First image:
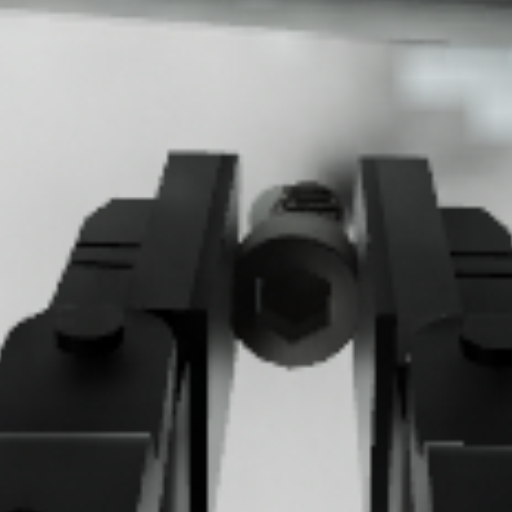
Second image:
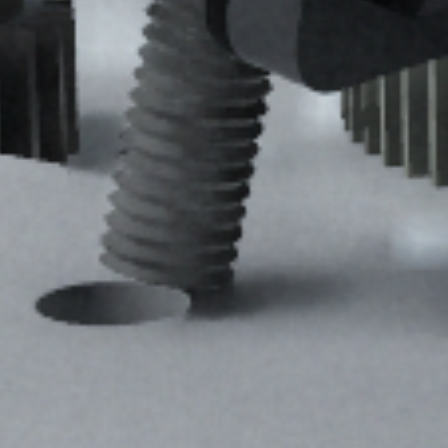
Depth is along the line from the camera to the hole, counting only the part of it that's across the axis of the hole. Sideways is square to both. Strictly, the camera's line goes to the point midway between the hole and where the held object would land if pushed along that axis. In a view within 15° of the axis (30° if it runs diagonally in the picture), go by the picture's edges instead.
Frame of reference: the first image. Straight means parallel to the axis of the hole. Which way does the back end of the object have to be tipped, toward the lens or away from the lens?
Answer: Away from the lens
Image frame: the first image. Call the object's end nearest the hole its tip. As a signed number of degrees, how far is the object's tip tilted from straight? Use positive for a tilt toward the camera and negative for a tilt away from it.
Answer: -12°
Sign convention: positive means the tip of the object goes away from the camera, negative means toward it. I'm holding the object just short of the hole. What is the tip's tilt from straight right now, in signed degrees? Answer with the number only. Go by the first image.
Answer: 12
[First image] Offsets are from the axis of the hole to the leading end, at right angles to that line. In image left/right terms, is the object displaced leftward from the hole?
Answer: No
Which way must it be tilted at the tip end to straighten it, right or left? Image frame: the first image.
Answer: right
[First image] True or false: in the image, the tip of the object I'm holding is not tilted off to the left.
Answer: False
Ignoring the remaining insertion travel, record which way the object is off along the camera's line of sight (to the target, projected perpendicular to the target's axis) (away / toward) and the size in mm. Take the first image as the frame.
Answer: Toward, 3 mm
